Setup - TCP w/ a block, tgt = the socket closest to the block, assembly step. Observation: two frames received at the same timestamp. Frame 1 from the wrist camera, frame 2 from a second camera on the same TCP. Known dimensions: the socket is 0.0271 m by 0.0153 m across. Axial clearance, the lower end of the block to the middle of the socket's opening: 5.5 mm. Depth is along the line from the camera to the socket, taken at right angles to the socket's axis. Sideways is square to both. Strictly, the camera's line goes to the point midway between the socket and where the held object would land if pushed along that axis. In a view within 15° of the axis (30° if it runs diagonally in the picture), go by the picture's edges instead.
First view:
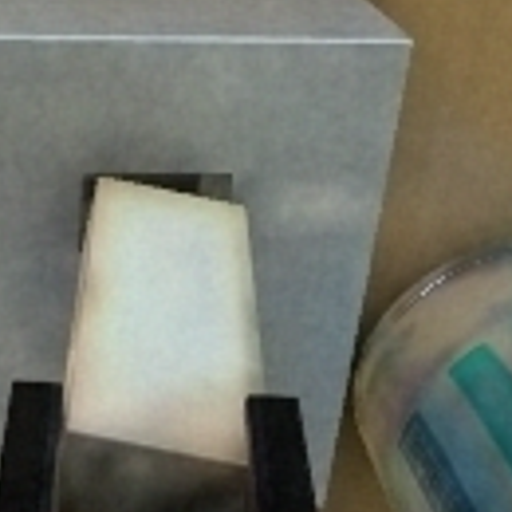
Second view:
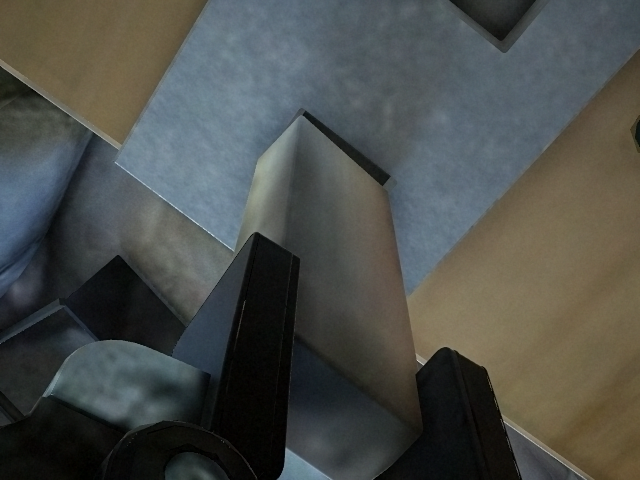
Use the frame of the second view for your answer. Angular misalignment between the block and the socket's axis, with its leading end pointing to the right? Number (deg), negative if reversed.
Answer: -11
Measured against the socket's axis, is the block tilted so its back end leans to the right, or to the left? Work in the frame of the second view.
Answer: Right
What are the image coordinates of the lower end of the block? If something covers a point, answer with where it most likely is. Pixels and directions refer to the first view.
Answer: (163, 226)
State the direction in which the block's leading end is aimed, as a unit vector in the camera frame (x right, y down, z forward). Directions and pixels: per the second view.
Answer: [0.02, -0.47, 0.88]
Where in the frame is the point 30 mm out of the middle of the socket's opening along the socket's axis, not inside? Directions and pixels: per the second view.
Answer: (299, 215)
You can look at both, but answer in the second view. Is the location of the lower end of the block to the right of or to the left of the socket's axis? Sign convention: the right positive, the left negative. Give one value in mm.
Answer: -0.3
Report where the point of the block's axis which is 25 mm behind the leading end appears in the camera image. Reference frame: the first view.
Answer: (162, 296)
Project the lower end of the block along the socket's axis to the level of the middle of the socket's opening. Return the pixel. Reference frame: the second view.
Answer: (328, 169)
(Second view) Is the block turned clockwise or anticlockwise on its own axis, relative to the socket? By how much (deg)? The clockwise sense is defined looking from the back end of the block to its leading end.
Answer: 8 degrees clockwise
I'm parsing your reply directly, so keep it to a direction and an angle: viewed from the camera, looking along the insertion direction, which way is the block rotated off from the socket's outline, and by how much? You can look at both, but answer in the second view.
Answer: clockwise 8°
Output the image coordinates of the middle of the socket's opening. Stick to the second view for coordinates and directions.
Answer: (330, 170)
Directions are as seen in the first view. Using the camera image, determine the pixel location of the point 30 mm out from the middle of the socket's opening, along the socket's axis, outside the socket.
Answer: (191, 292)
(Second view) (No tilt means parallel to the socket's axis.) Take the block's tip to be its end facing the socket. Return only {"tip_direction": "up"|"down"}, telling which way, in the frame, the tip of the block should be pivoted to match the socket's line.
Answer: {"tip_direction": "down"}
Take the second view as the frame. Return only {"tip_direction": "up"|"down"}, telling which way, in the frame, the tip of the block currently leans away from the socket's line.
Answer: {"tip_direction": "up"}
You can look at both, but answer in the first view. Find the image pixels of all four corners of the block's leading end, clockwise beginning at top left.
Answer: (98, 174), (246, 205), (225, 276), (82, 247)
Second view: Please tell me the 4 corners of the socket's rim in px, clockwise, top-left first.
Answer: (301, 106), (398, 182), (357, 231), (263, 159)
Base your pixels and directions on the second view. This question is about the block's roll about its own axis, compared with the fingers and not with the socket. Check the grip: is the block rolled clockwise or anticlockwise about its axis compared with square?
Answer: Clockwise
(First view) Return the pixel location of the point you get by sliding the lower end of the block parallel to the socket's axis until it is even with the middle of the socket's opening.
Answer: (157, 213)
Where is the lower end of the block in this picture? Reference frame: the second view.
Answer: (323, 176)
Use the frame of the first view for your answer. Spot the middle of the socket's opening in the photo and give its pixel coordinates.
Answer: (154, 213)
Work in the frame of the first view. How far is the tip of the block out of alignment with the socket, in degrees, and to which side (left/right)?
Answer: 11 degrees, right
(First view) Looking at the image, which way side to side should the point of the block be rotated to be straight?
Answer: Left
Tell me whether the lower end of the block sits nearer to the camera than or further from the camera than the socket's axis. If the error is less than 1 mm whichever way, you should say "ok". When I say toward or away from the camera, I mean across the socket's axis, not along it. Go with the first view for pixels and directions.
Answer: ok
